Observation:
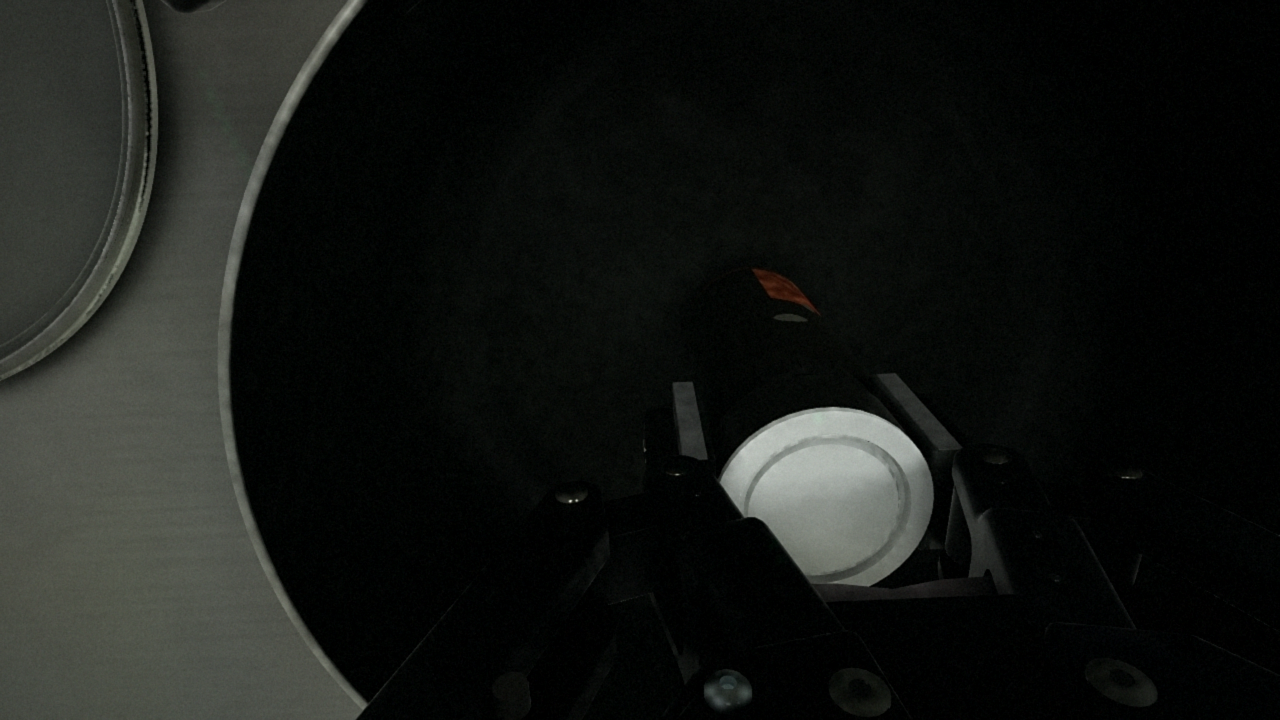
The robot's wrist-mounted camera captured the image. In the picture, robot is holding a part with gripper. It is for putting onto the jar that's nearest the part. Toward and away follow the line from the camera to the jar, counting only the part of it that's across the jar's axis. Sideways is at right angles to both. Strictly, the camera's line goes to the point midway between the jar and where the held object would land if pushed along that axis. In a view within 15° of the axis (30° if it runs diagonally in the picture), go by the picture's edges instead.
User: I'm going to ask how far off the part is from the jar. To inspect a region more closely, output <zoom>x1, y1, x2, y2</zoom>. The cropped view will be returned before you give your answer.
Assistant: <zoom>560, 260, 940, 640</zoom>
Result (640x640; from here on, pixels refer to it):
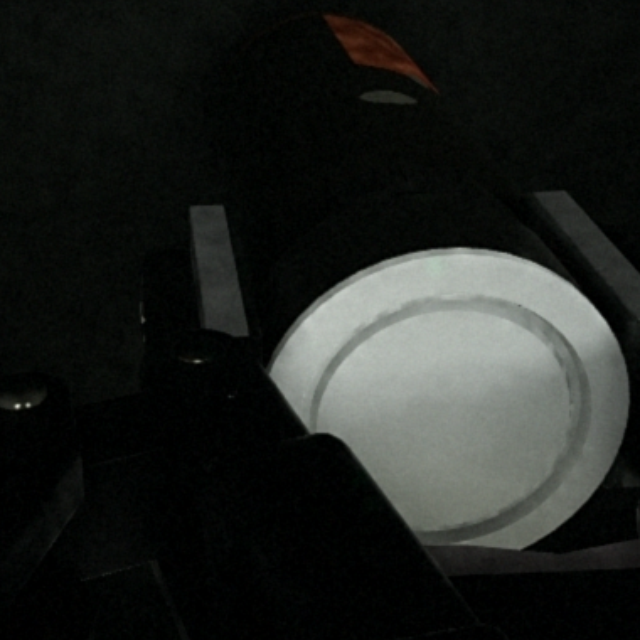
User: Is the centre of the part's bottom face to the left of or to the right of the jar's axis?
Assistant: left
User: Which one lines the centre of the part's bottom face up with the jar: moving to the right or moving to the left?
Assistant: right
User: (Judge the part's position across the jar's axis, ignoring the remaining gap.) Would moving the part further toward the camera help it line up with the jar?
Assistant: No
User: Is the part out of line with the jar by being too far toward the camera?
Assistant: Yes
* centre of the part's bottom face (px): (407, 346)
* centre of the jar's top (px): (410, 301)
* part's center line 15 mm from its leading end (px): (439, 414)
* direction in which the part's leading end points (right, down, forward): [-0.02, -0.36, 0.93]
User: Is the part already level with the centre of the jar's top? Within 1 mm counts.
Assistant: no
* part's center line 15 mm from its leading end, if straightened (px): (438, 415)
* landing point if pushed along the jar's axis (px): (382, 290)
